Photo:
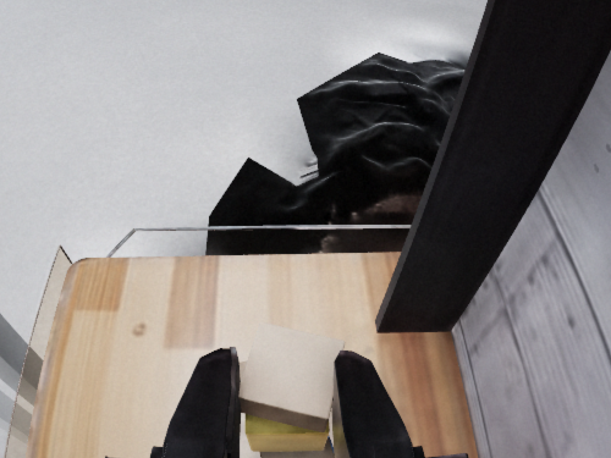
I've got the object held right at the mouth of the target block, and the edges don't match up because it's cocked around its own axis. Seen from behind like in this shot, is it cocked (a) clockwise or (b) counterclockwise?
a
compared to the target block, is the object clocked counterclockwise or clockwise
clockwise
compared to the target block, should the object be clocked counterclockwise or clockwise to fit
counterclockwise
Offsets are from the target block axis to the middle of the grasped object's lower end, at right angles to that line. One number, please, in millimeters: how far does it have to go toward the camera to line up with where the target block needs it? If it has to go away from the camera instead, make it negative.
+2 mm
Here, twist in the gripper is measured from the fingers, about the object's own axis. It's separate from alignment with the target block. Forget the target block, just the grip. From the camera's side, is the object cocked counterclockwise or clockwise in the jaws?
clockwise
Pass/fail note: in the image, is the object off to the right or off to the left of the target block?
Off to the right
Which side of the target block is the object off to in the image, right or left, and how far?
Right, 2 mm
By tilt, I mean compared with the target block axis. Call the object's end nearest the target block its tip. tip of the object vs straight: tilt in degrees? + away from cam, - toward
-3°
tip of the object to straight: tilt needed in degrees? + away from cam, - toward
+3°
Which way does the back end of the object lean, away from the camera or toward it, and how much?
Away from the camera, 3 degrees.
